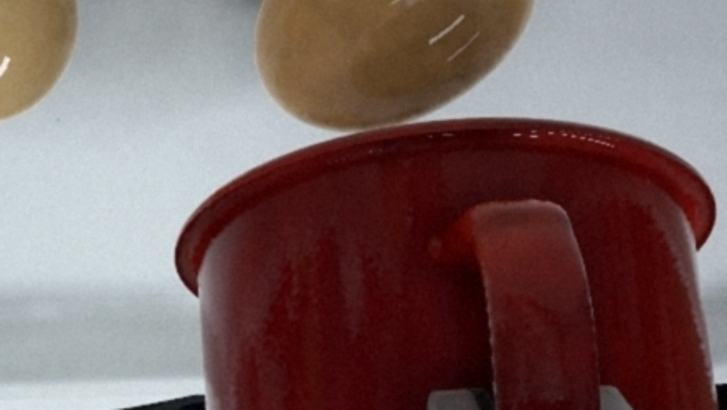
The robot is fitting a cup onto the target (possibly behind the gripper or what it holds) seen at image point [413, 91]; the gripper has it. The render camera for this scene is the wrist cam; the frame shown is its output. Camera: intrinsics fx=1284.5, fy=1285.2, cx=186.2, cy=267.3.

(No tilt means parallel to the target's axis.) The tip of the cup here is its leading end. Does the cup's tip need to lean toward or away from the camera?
It needs to lean away from the camera.

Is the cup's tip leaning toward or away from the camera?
It's leaning toward the camera.

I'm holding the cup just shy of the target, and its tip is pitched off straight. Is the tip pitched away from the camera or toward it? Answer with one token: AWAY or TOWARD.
TOWARD

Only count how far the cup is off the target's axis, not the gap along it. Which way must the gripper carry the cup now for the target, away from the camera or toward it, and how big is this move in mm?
Away from the camera, 4.1 mm.

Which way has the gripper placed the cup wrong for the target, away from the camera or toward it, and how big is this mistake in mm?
Toward the camera, 4.1 mm.

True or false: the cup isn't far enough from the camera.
True

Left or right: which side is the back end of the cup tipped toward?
Left
